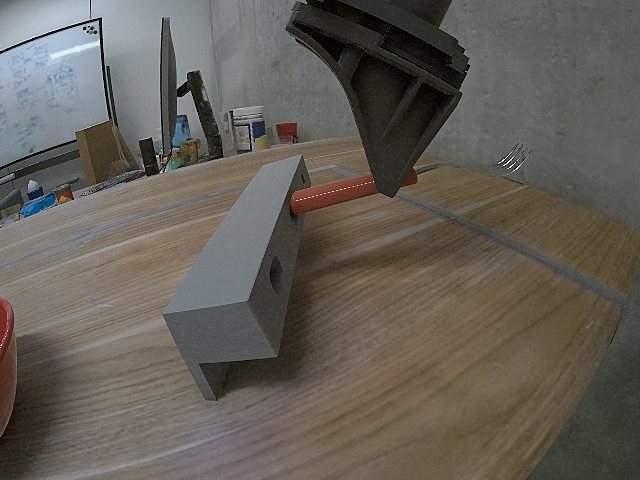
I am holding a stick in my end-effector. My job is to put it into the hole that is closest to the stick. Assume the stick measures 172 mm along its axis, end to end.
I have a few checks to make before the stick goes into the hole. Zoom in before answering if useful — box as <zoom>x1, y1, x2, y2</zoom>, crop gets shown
<zoom>260, 140, 390, 270</zoom>
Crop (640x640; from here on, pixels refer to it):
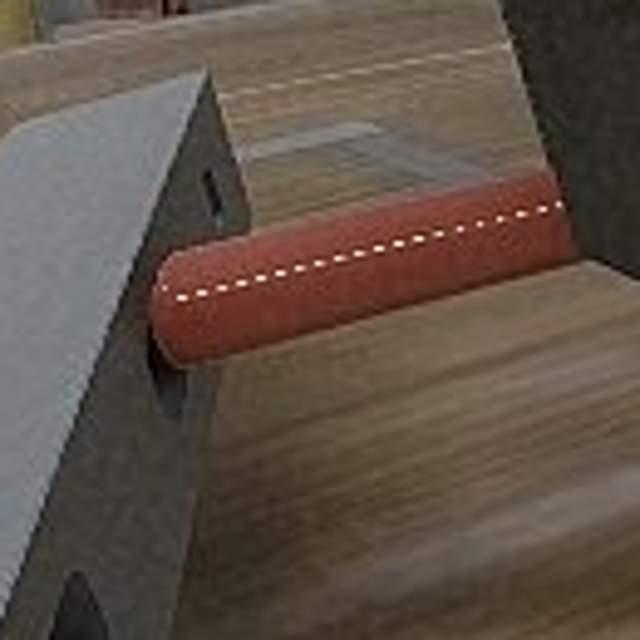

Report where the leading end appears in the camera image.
(159, 316)

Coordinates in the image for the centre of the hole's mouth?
(166, 362)

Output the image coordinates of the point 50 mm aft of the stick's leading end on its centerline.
(508, 232)

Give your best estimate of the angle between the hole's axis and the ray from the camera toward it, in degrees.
77 degrees

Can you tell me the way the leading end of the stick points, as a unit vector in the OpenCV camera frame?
[-0.96, 0.21, 0.17]

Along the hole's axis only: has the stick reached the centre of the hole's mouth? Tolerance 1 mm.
yes

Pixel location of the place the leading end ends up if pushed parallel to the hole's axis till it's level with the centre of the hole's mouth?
(156, 316)

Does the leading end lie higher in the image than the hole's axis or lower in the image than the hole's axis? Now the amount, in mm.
higher, 6.6 mm
